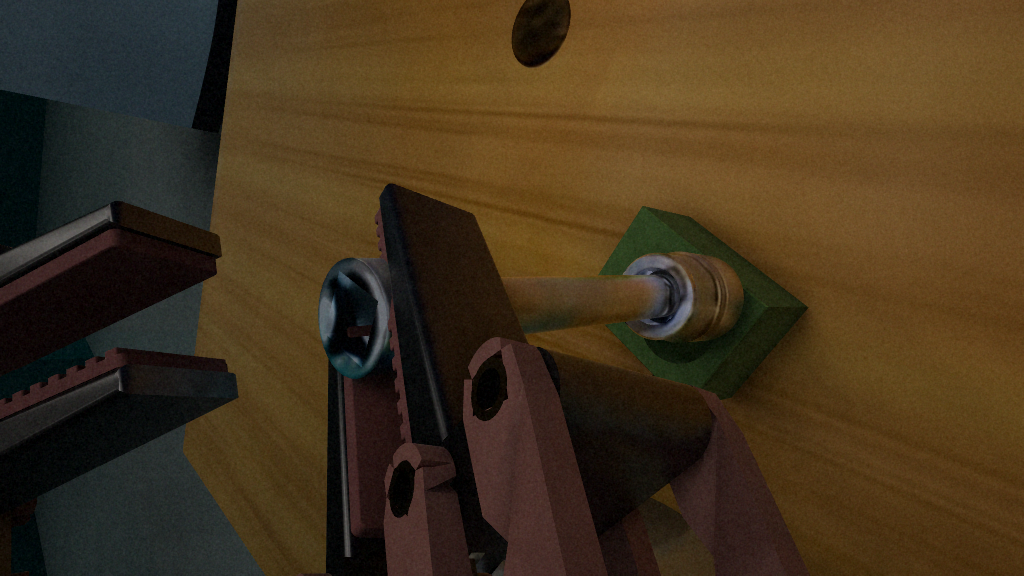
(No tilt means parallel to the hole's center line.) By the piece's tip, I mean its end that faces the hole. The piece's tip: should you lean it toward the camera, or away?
toward
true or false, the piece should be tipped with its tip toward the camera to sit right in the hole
true
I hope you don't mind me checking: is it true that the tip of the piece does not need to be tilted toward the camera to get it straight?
No
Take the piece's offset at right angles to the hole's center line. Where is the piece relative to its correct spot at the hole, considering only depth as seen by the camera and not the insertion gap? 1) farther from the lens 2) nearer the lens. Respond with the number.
2
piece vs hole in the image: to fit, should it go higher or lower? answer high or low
low
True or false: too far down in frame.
False
